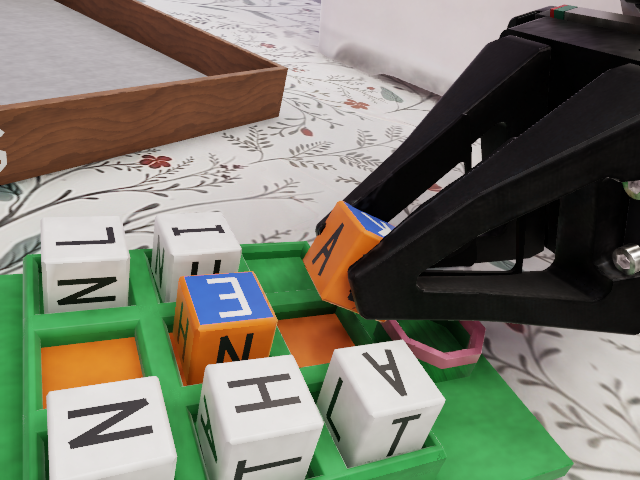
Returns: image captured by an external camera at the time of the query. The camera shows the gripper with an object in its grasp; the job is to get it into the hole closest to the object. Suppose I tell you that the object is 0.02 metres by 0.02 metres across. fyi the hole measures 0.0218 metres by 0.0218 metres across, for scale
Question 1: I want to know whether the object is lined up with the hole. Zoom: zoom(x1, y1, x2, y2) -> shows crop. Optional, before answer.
zoom(200, 200, 450, 450)
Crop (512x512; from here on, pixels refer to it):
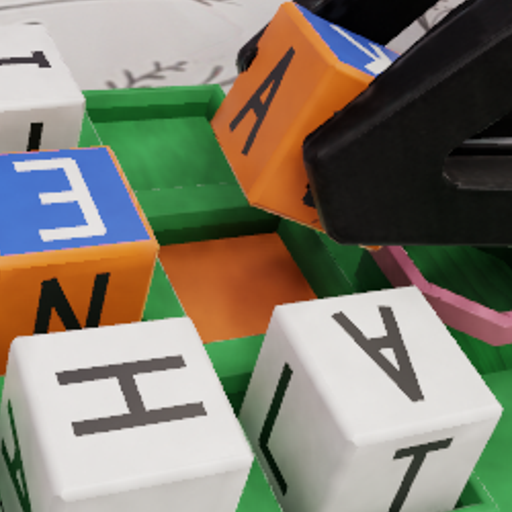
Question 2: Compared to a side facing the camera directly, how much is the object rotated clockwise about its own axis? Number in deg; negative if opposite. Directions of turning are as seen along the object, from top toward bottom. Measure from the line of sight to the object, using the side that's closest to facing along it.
-31.5
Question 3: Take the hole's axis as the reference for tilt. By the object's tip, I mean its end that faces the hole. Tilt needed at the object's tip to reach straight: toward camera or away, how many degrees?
Away, 16.8°
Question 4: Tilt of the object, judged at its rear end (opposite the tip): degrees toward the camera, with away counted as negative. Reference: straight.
-16.8°
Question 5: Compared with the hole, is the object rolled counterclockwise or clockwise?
Clockwise
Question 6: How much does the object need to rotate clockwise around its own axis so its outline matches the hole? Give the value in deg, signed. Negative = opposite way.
-11.6
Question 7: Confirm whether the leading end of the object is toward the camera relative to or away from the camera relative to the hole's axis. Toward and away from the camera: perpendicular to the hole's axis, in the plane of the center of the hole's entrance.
Toward
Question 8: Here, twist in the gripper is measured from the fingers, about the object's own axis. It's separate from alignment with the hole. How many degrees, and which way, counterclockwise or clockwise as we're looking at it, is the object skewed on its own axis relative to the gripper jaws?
6.1 degrees clockwise
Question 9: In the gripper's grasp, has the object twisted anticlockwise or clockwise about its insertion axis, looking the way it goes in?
Clockwise
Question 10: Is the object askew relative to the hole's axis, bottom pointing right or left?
Left
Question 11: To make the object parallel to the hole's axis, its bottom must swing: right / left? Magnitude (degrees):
Right, 14.1°
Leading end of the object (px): [289, 189]
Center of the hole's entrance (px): [248, 265]
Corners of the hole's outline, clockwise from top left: [139, 217], [287, 202], [360, 316], [200, 341]
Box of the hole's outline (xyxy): [139, 202, 360, 341]
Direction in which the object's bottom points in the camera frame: [-0.50, 0.83, 0.26]
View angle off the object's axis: 71.3°
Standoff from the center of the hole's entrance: 16.5 mm
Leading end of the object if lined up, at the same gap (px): [277, 171]
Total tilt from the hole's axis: 21.8°
